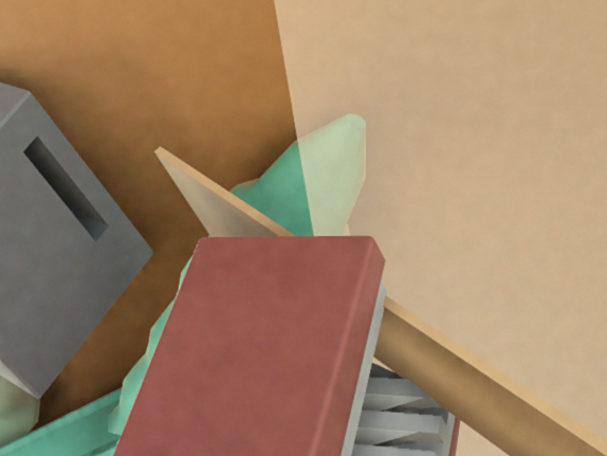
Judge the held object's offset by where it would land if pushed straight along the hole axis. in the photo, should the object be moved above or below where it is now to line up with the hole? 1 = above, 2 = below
2
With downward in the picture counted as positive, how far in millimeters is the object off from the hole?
-5.0 mm
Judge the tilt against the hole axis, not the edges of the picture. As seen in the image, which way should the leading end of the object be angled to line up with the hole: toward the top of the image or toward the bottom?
bottom
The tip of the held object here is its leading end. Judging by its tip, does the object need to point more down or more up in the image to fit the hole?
down
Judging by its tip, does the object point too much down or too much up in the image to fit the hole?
up
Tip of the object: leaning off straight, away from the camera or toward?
Away
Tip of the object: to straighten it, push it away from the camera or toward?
Toward
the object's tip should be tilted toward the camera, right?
yes
